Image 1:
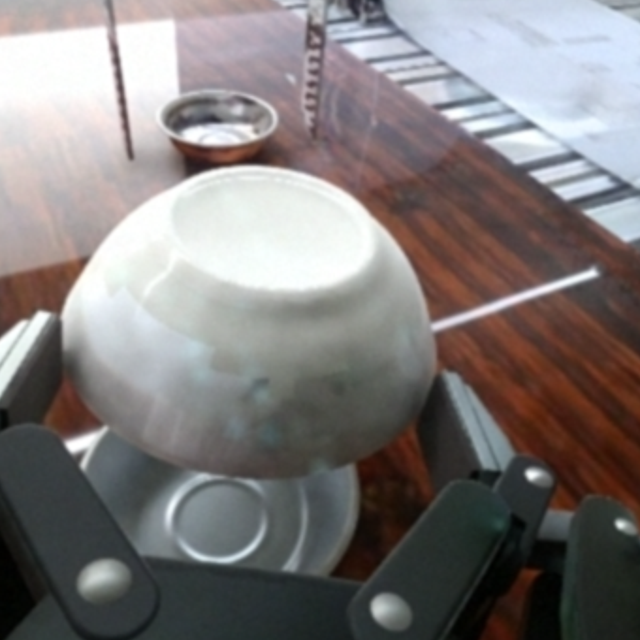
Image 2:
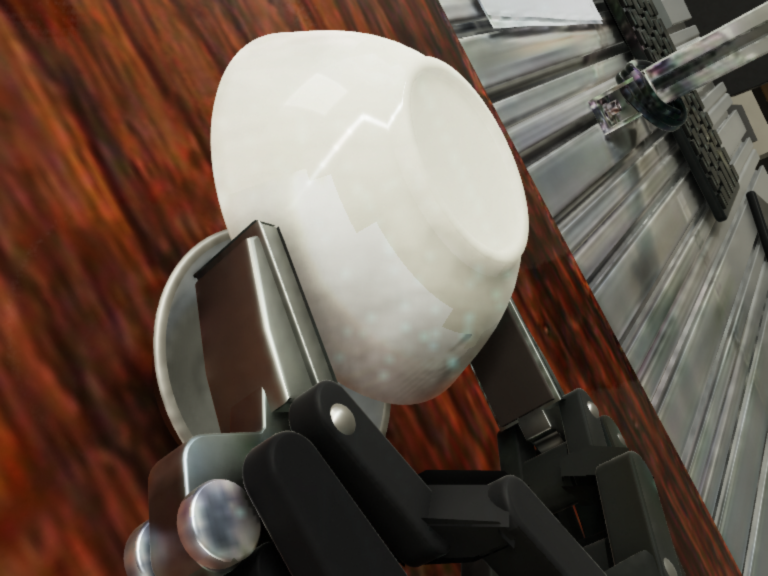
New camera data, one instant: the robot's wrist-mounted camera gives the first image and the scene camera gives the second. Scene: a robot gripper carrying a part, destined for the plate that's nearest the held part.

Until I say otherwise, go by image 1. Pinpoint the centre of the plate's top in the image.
[218, 480]
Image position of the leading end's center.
[256, 323]
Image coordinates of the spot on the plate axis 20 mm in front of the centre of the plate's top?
[216, 435]
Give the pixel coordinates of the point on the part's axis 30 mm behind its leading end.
[270, 230]
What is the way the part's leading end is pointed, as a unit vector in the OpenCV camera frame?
[-0.15, 0.69, 0.70]
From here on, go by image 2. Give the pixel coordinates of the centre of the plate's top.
[290, 360]
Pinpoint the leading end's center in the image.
[367, 212]
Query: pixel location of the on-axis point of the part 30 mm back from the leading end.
[463, 162]
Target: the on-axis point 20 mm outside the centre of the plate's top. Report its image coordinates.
[341, 339]
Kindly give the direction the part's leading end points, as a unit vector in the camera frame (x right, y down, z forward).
[-0.76, 0.33, 0.55]
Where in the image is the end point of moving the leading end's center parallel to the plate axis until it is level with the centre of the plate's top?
[296, 252]
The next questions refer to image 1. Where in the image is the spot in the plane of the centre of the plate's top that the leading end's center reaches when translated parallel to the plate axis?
[254, 392]
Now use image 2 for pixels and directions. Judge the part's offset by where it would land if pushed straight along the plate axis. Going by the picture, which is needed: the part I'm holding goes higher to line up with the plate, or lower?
lower
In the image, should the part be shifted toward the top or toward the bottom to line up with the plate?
Toward the bottom
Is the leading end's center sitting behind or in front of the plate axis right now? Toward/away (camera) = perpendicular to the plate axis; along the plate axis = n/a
Behind
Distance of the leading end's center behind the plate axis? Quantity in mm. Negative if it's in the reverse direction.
19.8
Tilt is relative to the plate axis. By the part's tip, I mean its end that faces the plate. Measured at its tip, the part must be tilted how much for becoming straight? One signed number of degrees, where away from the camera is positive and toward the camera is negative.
+5°
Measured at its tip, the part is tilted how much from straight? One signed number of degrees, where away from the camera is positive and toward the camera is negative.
-5°
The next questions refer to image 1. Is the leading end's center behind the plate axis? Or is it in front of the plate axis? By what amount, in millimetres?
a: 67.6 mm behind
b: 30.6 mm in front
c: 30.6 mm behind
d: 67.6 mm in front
c
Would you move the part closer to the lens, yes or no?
Yes
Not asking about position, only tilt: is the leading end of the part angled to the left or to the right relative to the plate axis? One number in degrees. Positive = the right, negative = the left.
-5
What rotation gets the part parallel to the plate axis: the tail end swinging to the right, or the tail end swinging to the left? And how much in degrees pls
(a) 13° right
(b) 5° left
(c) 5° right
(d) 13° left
b
